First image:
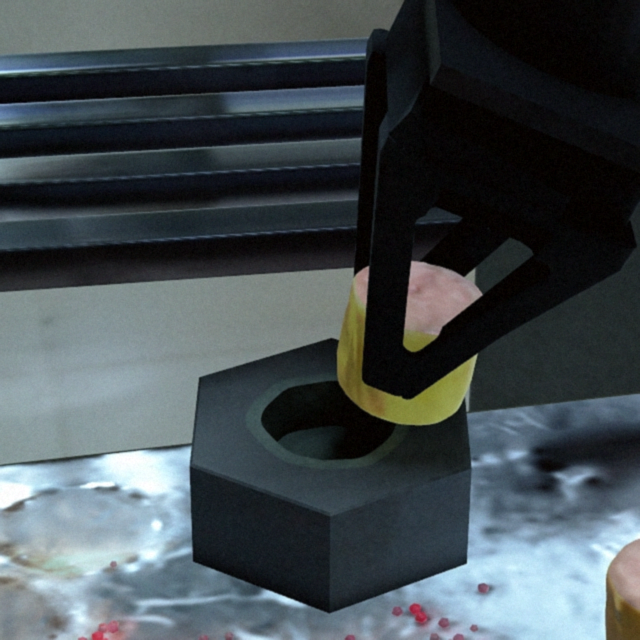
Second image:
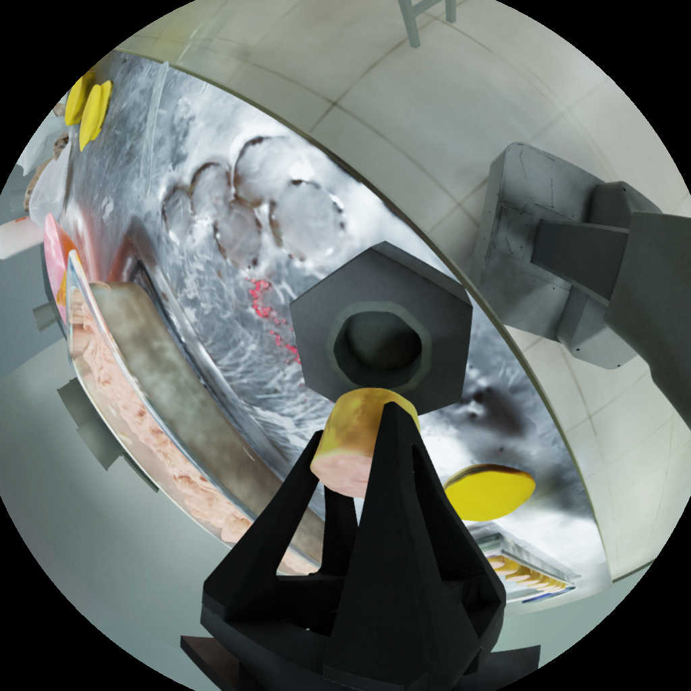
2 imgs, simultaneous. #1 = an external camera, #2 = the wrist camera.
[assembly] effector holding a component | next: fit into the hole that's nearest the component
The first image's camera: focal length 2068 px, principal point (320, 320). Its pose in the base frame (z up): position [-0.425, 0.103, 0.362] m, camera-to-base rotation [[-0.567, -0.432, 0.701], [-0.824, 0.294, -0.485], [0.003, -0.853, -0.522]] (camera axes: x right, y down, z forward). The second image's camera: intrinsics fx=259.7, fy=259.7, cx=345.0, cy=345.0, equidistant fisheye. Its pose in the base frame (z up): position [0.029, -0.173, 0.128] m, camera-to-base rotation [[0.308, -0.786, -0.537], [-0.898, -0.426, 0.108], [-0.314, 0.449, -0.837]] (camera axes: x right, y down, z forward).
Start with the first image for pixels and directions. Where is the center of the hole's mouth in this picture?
(330, 419)
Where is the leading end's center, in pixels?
(399, 393)
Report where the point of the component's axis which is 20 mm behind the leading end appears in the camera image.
(413, 332)
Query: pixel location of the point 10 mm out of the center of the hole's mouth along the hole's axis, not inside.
(331, 390)
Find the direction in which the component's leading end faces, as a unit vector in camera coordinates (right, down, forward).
[-0.17, 0.85, 0.50]
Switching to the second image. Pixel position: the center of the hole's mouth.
(376, 354)
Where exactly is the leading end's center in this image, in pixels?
(375, 413)
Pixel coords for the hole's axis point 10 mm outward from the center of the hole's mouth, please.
(371, 366)
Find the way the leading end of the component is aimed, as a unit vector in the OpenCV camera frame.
[0.20, -0.57, 0.80]
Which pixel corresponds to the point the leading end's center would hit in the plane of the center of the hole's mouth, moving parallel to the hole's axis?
(382, 393)
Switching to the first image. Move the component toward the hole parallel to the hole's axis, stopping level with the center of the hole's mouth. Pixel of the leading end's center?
(398, 437)
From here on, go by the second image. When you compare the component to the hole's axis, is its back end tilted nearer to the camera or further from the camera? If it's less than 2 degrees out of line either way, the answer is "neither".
further
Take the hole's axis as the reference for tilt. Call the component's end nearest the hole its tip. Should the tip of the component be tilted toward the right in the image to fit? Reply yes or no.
yes
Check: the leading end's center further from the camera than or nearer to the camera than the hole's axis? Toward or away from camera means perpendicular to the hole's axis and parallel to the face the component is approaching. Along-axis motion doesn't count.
further
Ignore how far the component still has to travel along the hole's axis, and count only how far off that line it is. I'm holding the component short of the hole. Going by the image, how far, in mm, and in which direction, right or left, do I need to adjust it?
8.6 mm, left
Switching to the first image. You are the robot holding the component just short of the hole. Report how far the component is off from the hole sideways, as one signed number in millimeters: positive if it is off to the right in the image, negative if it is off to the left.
+19.0 mm
